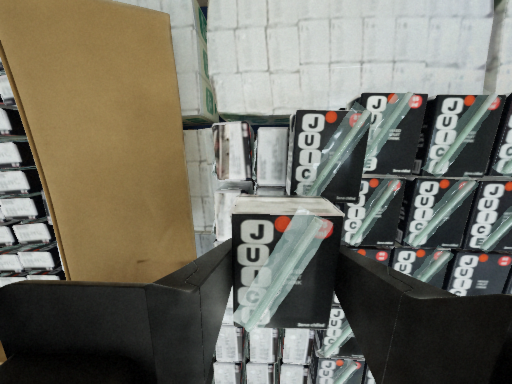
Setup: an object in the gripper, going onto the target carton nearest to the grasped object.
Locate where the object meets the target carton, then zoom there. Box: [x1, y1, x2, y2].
[180, 160, 340, 320]
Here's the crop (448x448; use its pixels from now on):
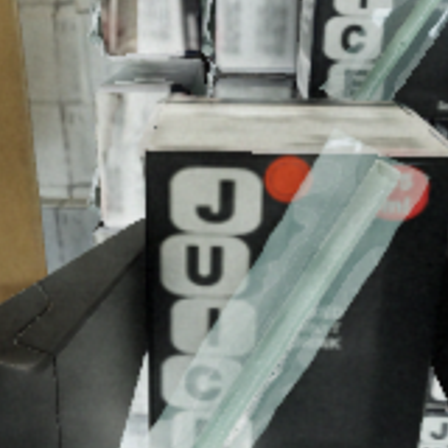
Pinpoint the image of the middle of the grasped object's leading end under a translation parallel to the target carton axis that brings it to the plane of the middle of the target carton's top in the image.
(263, 146)
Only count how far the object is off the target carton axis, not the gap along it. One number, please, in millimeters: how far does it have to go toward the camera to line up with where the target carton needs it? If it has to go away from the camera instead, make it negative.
-3.1 mm
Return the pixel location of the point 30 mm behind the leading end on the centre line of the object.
(290, 318)
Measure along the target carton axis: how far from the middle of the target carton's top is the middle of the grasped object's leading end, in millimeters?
Hard to tell from this far: roughly 45 to 63 mm. A closer look would help.
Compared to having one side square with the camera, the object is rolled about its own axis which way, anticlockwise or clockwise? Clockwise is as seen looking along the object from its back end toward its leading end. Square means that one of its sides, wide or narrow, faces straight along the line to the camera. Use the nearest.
clockwise
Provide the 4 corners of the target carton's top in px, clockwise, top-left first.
(212, 77), (313, 82), (301, 229), (207, 224)
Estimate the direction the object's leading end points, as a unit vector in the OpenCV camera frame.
[0.02, -0.25, 0.97]
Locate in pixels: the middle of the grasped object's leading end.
(273, 227)
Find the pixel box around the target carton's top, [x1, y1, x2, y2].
[207, 77, 313, 229]
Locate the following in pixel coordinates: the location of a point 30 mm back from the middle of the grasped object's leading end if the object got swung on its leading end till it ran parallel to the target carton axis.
(283, 312)
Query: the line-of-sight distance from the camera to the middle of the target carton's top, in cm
17.5 cm
